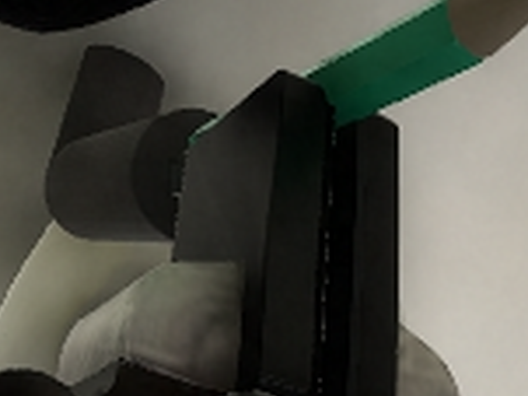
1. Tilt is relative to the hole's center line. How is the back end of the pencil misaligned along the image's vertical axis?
Tilted up

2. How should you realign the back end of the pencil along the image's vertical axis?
Tilt it down

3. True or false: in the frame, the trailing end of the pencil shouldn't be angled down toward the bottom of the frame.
False

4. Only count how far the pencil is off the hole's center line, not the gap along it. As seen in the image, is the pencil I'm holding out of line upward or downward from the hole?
upward

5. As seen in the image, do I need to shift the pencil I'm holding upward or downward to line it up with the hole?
downward

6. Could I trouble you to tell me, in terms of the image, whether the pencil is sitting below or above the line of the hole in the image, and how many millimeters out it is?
Above, 2.9 mm

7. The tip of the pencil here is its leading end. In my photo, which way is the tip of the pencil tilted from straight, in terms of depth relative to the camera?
Toward the camera

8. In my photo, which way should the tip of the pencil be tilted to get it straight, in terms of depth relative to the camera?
Away from the camera
